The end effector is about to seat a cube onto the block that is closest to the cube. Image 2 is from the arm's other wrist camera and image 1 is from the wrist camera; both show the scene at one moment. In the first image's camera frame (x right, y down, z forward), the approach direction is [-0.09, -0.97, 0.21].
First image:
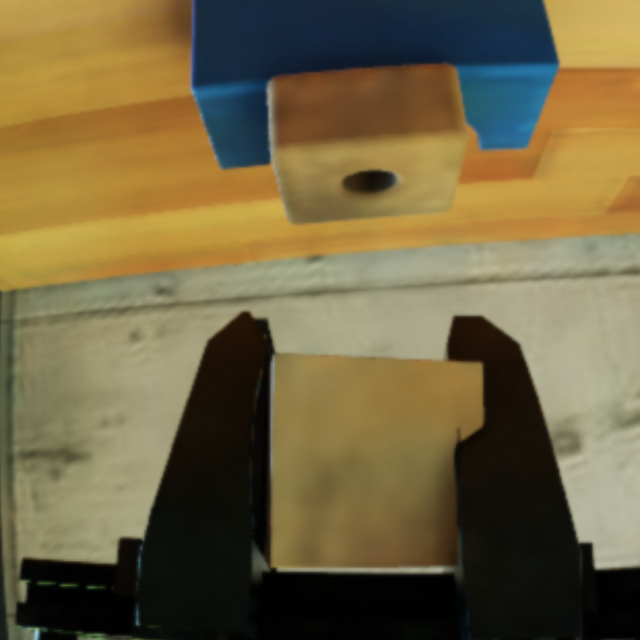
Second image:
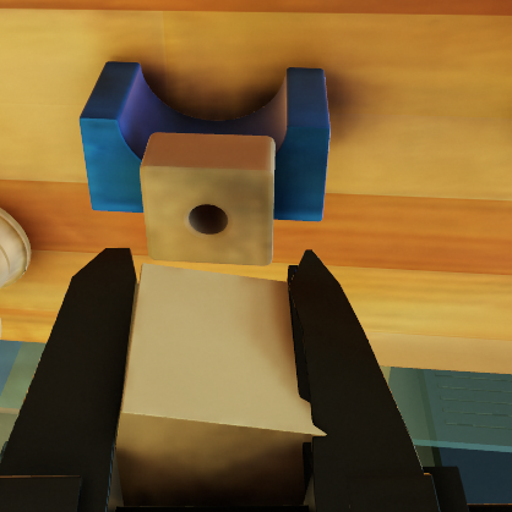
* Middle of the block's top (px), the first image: [370, 186]
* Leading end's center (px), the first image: [362, 375]
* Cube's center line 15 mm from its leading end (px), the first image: [361, 472]
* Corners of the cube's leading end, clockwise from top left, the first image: [274, 352], [483, 361], [429, 392], [261, 386]
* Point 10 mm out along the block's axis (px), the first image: [376, 241]
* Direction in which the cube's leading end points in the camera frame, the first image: [0.01, -0.99, 0.17]
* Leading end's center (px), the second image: [211, 329]
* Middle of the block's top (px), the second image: [207, 219]
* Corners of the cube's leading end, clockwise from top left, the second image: [141, 262], [306, 283], [272, 388], [124, 370]
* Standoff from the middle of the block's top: 31 mm
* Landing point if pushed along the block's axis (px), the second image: [225, 215]
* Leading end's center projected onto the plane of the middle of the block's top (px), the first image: [345, 192]
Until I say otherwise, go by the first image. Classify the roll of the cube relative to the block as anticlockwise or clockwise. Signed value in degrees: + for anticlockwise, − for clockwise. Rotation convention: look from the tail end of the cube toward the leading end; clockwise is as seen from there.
-11
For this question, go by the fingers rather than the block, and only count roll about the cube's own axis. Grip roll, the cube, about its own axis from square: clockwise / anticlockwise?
Clockwise
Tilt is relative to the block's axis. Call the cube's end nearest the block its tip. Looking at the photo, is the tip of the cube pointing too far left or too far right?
It's pointing too far right.
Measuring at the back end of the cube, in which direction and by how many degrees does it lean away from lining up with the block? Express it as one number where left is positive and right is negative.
+5°
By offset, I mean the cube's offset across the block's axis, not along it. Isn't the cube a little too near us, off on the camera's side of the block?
No
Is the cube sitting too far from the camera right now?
Yes
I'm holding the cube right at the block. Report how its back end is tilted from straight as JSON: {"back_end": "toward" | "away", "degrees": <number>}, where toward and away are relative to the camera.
{"back_end": "away", "degrees": 2}
